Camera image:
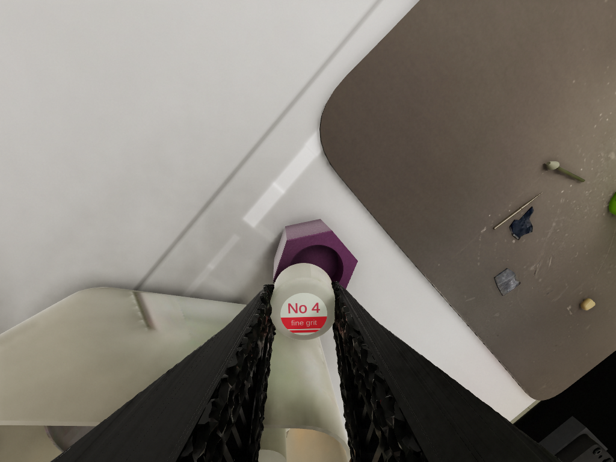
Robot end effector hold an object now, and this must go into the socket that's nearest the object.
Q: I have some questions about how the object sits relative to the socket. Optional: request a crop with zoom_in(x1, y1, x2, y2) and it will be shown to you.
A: zoom_in(220, 210, 360, 350)
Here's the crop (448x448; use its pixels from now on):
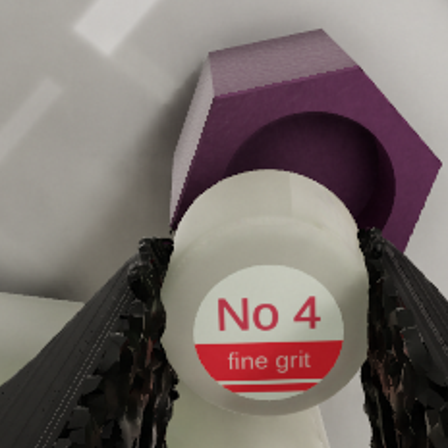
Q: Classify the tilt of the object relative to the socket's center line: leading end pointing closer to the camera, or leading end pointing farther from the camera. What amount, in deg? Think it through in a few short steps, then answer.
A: Leading end at [267, 259]
10 mm back along its center line: [267, 292]
If it were straight, that would be at [275, 296]
The difference has a component of 5.8 px closer to the camera
At about 5.96 px/mm, that's 5.8 / 5.96 = 1.0 mm
Its back end leans asin(1.0 / 10) = 6° that way, so its leading end points farther from the camera
Answer: 6° farther
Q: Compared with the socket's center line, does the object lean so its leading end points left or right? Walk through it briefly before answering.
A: Leading end at [267, 259]
10 mm back along its center line: [267, 292]
If it were straight, that would be at [275, 296]
The difference has a component of 6.7 px left
At about 6.97 px/mm, that's 6.7 / 6.97 = 1.0 mm
Its back end leans asin(1.0 / 10) = 6° that way, so its leading end points right
Answer: right
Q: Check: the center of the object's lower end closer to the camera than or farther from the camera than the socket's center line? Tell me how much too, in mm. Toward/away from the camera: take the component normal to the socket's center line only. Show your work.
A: Leading end at [267, 259], socket at [309, 195]
Gap along the axis ≈ 14.1 mm
Pushed straight in, it lands at [258, 216]
Its miss has a component of 4.7 px farther from the camera
Scale that way ≈ 4.96 px/mm
Offset = 4.7 / 4.96 = 0.9 mm
Answer: 0.9 mm farther
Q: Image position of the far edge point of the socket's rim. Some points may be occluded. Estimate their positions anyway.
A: [330, 269]
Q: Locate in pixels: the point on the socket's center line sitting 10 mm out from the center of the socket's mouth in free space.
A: [320, 222]
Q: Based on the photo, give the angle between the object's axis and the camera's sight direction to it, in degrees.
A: 28
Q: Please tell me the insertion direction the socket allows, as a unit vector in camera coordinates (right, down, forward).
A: [-0.14, -0.26, 0.96]
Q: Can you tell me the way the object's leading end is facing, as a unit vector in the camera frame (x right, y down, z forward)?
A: [-0.02, -0.19, 0.98]
